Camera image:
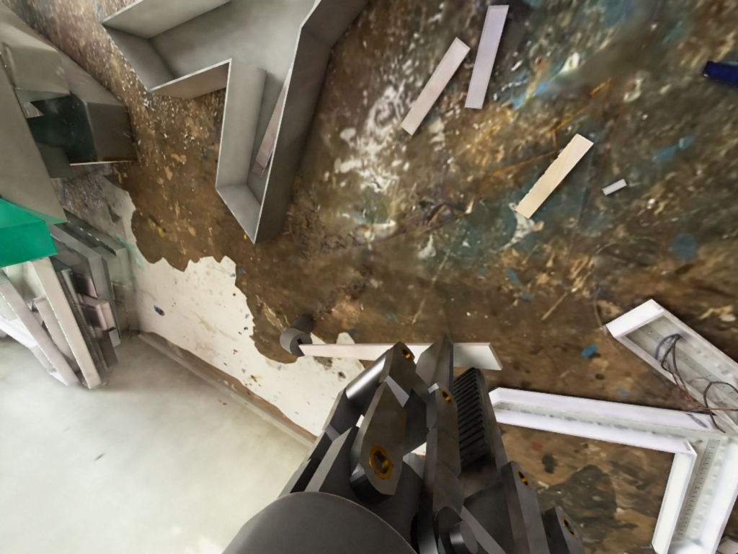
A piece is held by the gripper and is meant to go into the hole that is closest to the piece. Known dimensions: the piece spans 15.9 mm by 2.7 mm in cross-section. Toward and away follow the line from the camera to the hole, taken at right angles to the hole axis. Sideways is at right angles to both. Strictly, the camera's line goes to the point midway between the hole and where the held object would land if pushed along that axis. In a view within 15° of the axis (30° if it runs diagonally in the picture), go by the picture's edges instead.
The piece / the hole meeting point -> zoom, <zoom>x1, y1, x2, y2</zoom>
<zoom>260, 300, 360, 400</zoom>
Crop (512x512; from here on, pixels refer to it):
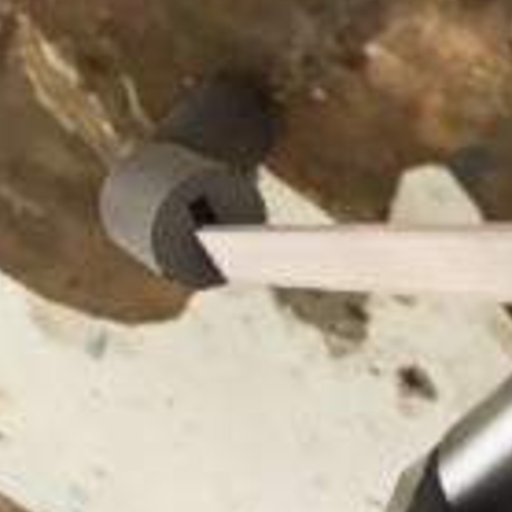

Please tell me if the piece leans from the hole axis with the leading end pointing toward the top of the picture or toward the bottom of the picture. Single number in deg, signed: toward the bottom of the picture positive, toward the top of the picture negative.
10.2

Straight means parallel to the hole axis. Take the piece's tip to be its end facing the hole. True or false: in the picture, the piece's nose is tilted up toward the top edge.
False

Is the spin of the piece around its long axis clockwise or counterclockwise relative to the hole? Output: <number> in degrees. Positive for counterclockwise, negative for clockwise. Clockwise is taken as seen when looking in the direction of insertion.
3.6

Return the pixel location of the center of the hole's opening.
(210, 228)

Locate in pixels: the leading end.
(216, 253)

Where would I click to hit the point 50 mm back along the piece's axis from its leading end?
(299, 256)

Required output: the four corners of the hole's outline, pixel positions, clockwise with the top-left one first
(186, 205), (204, 193), (234, 252), (217, 263)

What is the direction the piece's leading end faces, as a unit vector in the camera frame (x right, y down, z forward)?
[-0.58, 0.20, 0.79]

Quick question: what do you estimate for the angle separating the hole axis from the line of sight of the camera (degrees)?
22.5 degrees

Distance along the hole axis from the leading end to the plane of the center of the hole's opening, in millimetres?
Unclear from this far: about 0 to 29 mm. A closer look would settle it.

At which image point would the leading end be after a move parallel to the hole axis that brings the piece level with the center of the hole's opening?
(202, 245)

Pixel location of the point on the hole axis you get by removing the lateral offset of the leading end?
(224, 236)

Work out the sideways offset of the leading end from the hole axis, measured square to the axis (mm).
4.6 mm
